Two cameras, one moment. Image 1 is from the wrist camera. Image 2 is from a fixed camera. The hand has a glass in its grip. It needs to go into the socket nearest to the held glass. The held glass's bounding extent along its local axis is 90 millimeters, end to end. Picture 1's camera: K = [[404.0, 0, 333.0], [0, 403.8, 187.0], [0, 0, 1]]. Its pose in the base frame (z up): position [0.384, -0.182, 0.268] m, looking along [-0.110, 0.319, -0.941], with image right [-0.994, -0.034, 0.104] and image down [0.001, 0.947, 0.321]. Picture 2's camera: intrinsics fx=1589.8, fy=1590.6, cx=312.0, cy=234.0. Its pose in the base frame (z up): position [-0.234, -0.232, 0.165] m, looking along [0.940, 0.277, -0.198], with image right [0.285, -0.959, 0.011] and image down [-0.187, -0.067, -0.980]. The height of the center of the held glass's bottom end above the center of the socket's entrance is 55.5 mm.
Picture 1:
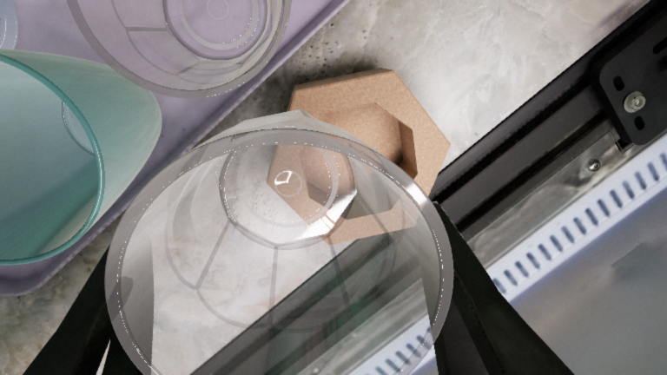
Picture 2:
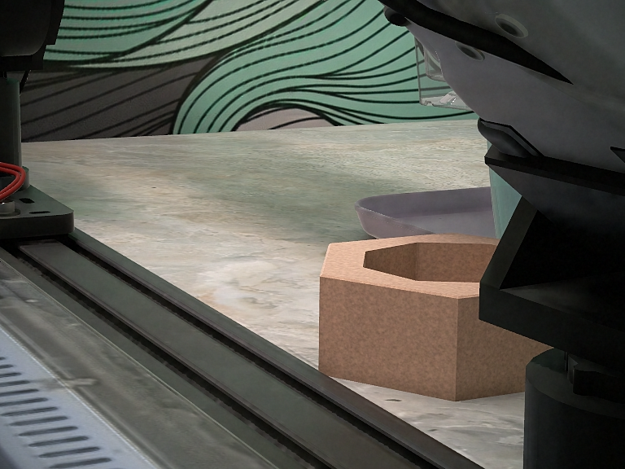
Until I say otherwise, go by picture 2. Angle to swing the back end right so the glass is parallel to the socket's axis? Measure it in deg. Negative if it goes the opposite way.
1
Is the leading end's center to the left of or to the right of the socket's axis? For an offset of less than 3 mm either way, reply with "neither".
right
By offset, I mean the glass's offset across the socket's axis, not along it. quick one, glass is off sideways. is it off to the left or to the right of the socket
to the right
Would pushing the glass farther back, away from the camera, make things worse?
Yes
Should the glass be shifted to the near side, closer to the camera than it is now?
Yes
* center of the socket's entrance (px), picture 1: [359, 163]
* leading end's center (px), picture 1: [288, 181]
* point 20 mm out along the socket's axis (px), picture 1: [365, 173]
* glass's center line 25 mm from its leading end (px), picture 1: [288, 201]
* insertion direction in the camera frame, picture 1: [-0.10, -0.32, 0.94]
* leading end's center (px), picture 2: [498, 102]
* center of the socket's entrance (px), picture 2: [455, 261]
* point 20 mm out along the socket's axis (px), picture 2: [456, 209]
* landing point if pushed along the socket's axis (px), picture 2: [493, 241]
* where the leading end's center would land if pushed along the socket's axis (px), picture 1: [288, 151]
